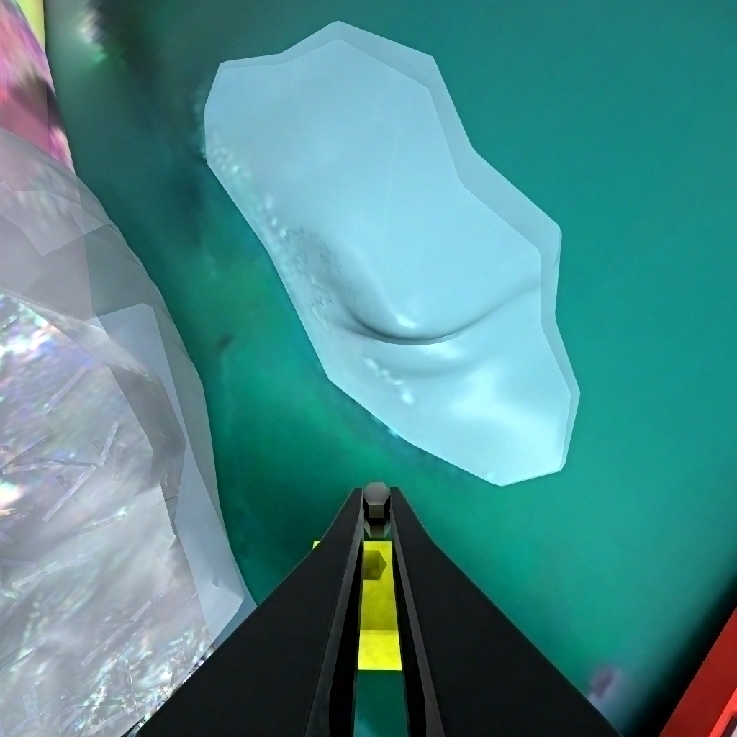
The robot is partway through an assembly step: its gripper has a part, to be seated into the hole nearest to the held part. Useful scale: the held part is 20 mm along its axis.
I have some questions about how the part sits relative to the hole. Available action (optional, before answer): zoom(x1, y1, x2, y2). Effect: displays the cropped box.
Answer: zoom(300, 450, 440, 590)
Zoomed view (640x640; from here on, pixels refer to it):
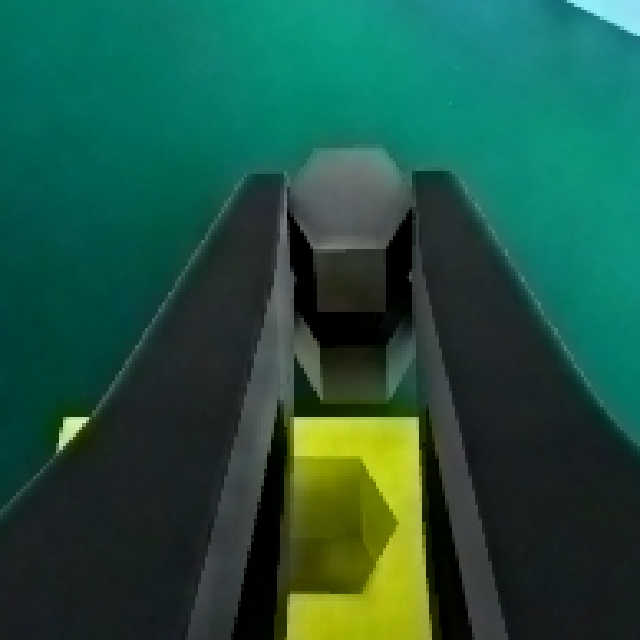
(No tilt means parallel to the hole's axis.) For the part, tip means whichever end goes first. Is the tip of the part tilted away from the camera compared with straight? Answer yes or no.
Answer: yes
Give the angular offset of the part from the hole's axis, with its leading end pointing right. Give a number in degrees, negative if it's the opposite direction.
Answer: 1
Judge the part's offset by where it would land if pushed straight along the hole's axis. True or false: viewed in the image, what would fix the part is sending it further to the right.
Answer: False
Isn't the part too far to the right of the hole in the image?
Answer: Yes
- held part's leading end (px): (355, 354)
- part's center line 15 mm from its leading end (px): (350, 235)
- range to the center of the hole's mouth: 14.5 cm
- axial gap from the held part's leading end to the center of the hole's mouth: 22.4 mm
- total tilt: 5°
